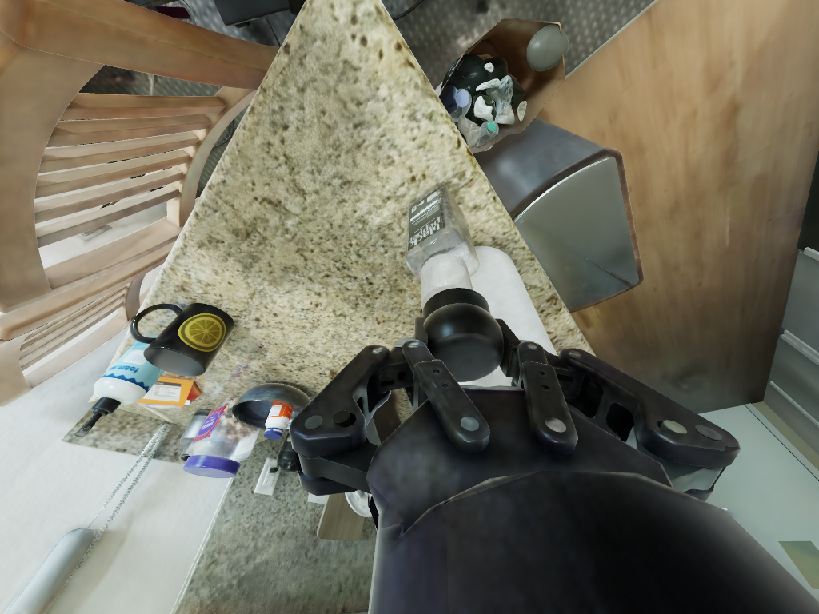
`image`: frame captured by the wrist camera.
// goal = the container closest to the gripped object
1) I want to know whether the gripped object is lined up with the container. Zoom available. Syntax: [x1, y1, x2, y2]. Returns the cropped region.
[390, 230, 530, 370]
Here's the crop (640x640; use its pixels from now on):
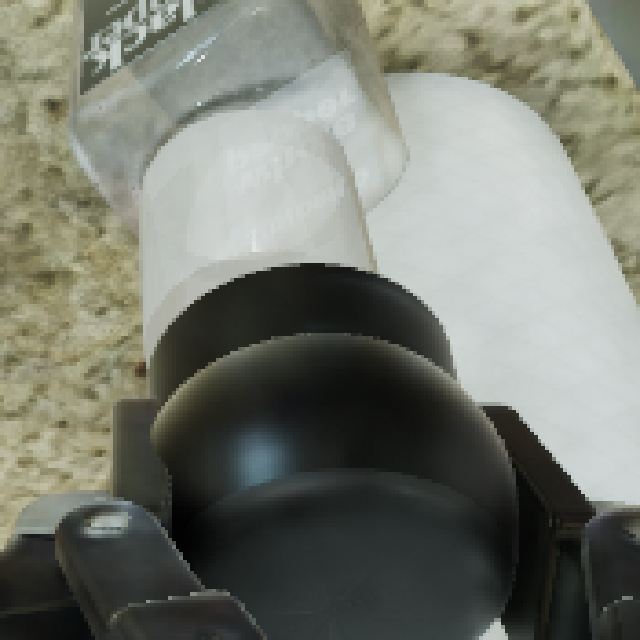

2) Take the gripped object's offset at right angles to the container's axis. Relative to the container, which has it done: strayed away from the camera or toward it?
toward

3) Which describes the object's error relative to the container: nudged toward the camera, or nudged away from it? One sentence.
It's nudged toward the camera.

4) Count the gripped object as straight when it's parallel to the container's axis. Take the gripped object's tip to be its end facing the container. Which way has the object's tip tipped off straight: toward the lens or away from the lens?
Away from the lens, by 3.5°.

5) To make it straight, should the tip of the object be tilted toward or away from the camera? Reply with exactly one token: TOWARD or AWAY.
TOWARD
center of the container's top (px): [265, 345]
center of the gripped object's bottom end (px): [297, 383]
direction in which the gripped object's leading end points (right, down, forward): [0.03, -0.65, 0.75]
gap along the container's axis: 14 mm
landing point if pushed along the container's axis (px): [287, 322]
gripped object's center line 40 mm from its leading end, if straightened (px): [331, 600]
